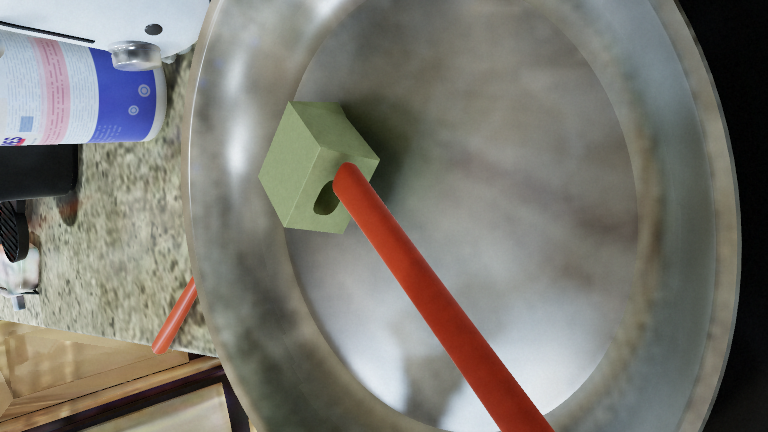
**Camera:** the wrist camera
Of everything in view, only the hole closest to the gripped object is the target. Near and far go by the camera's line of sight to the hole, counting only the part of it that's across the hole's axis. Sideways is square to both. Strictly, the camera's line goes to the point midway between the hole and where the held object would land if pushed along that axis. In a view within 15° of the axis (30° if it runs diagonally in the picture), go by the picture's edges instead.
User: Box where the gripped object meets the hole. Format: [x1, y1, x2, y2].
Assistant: [270, 90, 440, 260]
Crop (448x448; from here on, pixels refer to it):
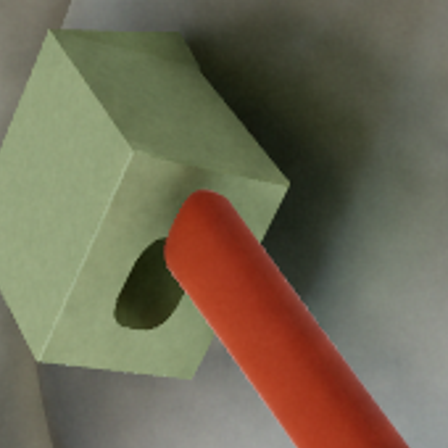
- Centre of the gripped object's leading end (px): (186, 217)
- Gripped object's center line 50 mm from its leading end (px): (305, 382)
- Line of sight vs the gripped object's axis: 39 degrees
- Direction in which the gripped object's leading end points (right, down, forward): [-0.42, -0.57, 0.71]
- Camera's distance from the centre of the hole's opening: 29.3 cm
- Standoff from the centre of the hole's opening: 5 mm
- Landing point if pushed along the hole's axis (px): (175, 202)
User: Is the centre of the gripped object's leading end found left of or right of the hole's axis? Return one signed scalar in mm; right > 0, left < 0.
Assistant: 11
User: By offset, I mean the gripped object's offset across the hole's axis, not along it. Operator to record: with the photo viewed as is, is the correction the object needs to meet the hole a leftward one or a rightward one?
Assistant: Leftward
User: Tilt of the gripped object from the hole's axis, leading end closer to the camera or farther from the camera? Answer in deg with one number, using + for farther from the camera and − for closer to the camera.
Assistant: 1
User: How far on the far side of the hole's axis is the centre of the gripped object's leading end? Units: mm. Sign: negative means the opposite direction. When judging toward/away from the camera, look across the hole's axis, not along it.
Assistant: -14
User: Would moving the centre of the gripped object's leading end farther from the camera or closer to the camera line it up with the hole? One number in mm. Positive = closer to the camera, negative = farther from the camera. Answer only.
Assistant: -14
